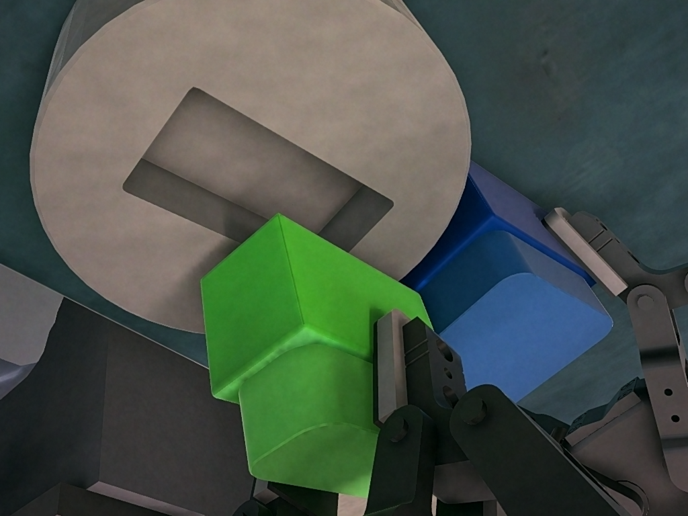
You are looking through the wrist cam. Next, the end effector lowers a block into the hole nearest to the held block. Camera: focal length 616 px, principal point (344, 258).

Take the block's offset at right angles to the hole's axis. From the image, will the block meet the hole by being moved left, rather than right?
Yes
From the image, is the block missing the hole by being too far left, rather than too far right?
No
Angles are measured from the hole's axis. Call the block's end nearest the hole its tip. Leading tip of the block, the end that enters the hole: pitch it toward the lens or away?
Away
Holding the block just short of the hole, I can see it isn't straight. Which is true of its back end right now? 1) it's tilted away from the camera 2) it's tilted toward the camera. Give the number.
1
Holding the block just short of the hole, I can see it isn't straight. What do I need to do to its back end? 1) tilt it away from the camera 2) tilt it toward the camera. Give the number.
2
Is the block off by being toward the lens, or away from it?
Away from the lens, 33 mm.
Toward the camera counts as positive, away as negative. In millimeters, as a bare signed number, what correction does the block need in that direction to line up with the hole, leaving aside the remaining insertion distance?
33
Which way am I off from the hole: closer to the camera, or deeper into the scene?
Deeper into the scene.
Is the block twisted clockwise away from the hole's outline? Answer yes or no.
Yes
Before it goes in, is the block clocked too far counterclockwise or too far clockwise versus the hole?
clockwise
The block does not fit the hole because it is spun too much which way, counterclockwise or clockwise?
clockwise
